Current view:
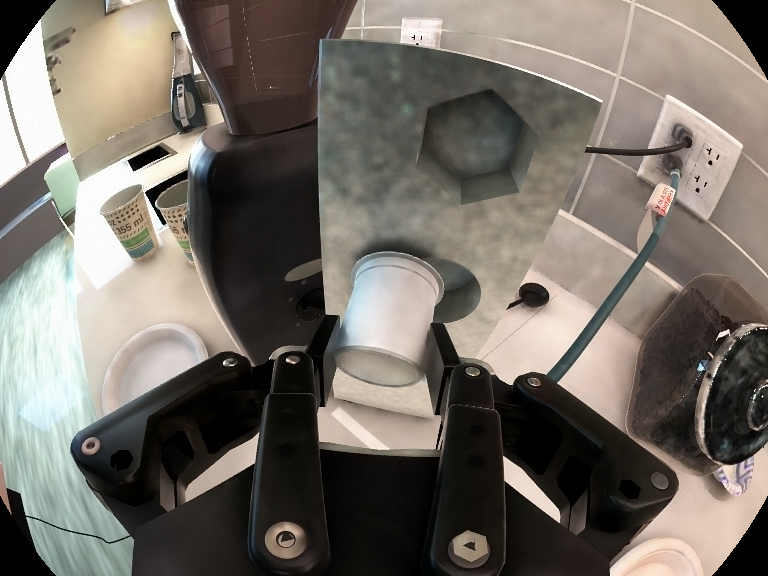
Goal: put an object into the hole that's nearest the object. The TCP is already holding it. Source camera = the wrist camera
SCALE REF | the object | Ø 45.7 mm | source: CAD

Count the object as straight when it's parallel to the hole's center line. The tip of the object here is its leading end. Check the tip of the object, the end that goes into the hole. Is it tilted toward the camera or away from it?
Toward the camera
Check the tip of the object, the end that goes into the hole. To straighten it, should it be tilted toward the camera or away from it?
Away from it
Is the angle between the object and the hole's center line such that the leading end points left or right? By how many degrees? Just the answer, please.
0°
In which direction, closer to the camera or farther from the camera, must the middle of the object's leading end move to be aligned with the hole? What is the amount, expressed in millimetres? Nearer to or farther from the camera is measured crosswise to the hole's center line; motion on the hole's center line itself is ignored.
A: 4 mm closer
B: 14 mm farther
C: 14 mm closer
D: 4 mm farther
D
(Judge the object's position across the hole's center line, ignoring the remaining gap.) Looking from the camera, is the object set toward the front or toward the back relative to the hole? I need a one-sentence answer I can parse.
It is set toward the front.
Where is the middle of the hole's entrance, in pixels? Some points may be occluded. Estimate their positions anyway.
(434, 294)
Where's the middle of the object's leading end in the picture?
(397, 284)
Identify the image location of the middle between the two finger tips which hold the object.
(382, 337)
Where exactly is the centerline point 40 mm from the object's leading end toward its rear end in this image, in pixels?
(379, 358)
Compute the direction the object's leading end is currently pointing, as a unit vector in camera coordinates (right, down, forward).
[0.20, -0.77, 0.61]
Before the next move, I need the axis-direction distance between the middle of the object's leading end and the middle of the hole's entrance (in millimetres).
2 mm
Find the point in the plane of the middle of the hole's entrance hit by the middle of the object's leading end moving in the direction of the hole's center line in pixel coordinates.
(397, 281)
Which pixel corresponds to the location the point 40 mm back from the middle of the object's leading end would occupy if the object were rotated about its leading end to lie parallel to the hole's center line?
(380, 353)
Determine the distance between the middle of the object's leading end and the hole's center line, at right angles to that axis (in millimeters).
19 mm
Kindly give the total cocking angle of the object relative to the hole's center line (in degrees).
6°
